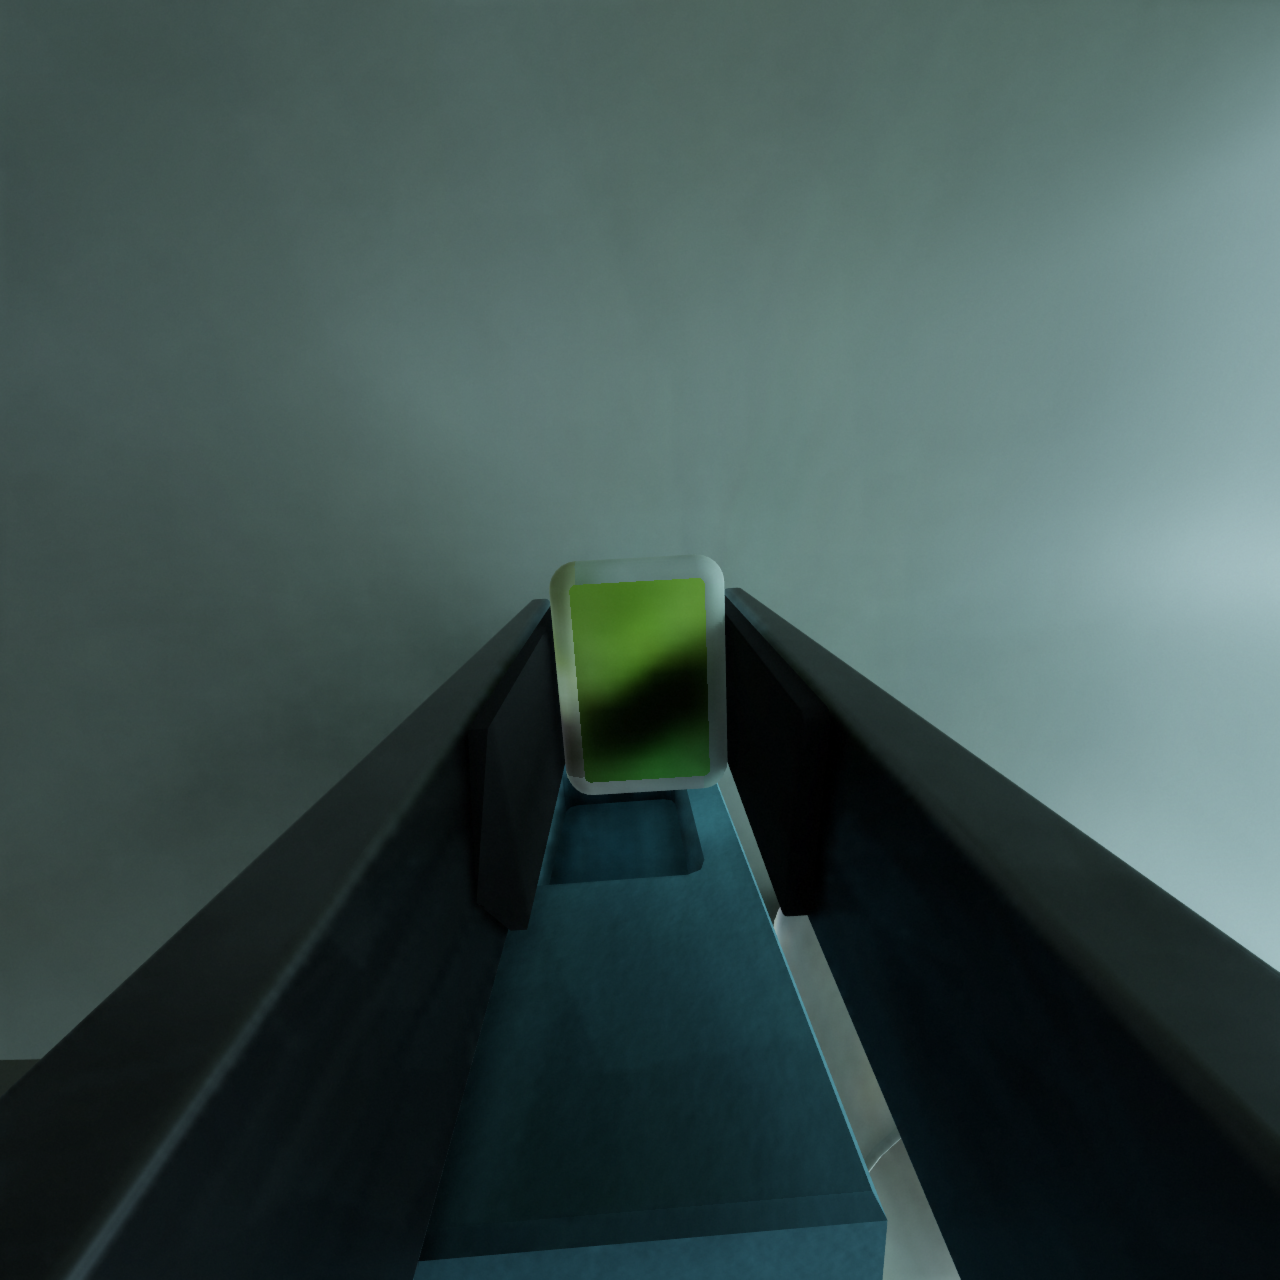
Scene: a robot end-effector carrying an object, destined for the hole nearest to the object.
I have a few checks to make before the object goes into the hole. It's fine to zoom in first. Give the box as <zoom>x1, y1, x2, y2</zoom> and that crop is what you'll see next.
<zoom>400, 500, 1020, 1120</zoom>
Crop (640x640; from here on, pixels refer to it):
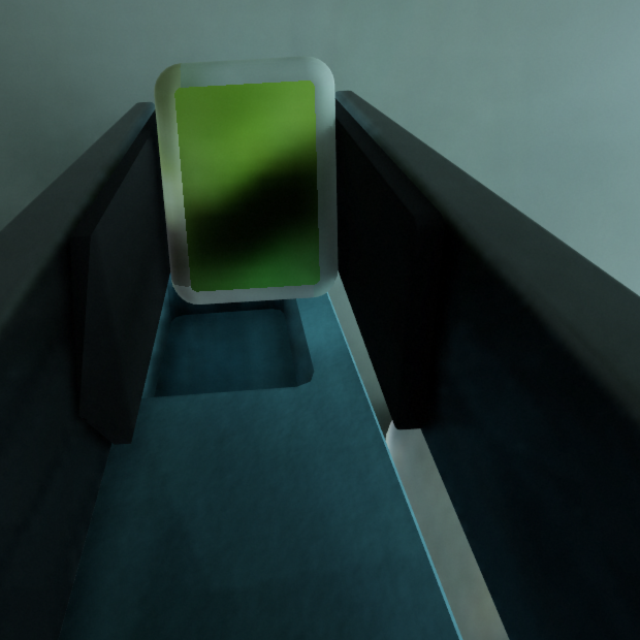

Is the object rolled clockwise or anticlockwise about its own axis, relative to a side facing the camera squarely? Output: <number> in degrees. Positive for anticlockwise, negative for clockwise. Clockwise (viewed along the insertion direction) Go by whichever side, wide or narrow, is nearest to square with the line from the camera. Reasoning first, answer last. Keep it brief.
Across its leading end, its midline runs from [195, 245] to [308, 238]
Square to the camera, that would run from [195, 244] to [308, 238]
So it's rolled about 0°
So: 0

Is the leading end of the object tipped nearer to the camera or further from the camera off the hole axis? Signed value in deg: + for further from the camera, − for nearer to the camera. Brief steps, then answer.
Leading end at [252, 241]
30 mm back along its center line: [245, 119]
If it were straight, that would be at [244, 119]
The difference has a component of 0.4 px further from the camera
At about 0.68 px/mm, that's 0.4 / 0.68 = 0.6 mm
Its tail end leans asin(0.6 / 30) = 1° that way, so its leading end points nearer to the camera
So: -1

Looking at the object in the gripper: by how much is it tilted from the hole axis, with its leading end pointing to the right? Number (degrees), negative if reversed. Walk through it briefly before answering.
Leading end at [252, 241]
30 mm back along its center line: [245, 119]
If it were straight, that would be at [244, 119]
The difference has a component of 0.7 px to the right
At about 4.34 px/mm, that's 0.7 / 4.34 = 0.2 mm
Its tail end leans asin(0.2 / 30) = 0° that way
So: 0

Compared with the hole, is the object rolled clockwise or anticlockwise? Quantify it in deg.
0°

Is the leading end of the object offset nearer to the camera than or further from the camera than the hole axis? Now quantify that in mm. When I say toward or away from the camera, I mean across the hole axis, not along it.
4.5 mm further

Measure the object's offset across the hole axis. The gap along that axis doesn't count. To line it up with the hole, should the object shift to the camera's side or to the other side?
the camera's side

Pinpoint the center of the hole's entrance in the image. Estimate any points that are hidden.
[218, 290]

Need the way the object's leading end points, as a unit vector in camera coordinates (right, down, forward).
[0.06, 0.98, 0.18]

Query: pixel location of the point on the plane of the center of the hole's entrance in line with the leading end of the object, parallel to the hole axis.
[254, 278]
